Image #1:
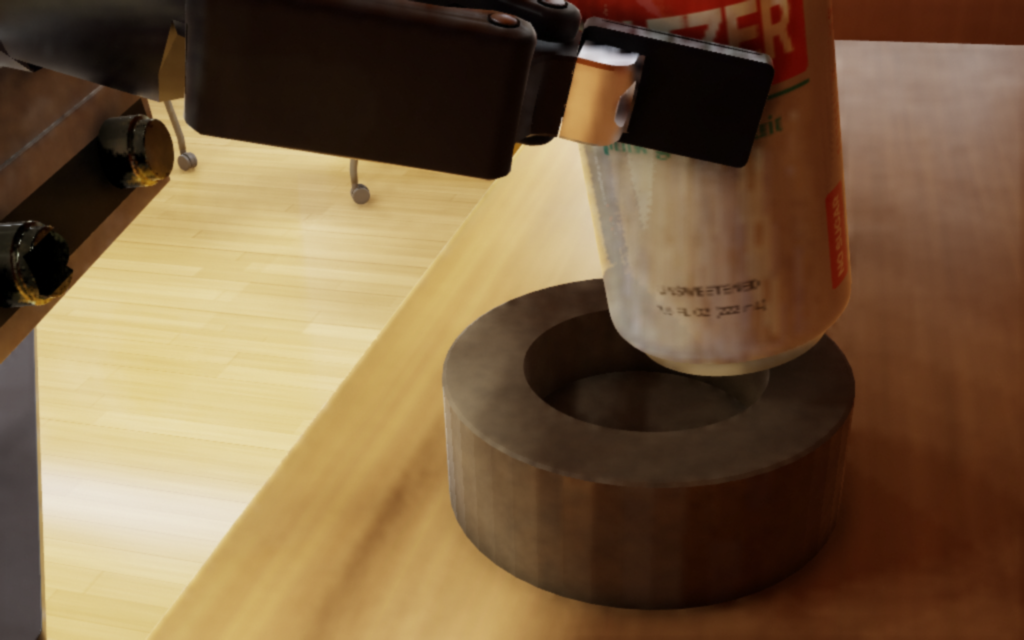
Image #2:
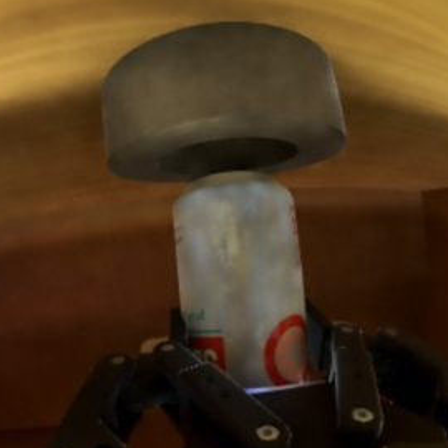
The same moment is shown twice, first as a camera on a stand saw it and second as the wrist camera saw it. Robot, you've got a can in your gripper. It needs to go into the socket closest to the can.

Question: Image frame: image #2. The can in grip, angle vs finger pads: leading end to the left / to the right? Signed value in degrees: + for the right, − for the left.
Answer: 0
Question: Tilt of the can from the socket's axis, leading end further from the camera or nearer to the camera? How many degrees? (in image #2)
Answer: further, 10 degrees
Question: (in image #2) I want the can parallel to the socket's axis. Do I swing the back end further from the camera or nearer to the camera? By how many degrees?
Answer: further, 10 degrees
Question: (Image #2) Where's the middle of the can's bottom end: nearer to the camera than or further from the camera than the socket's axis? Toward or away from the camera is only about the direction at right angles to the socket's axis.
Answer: further
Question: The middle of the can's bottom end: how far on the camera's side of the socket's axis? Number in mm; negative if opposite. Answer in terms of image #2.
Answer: -21.2
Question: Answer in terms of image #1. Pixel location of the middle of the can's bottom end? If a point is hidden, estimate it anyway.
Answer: (732,326)
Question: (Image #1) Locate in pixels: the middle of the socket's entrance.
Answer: (645,364)
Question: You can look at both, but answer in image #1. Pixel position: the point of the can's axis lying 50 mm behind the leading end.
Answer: (706,136)
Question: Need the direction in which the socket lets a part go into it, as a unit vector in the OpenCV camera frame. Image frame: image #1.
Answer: [0.03, 0.88, 0.47]
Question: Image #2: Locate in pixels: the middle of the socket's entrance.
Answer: (228,158)
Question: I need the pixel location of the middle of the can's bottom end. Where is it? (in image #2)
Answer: (230,188)
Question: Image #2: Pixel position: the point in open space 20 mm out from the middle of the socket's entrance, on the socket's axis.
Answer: (233,203)
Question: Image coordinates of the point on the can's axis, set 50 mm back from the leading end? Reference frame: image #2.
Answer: (241,290)
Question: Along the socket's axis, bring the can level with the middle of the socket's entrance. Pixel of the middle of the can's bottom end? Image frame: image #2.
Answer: (228,168)
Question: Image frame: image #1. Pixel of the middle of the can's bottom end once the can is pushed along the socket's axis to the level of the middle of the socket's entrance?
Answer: (729,361)
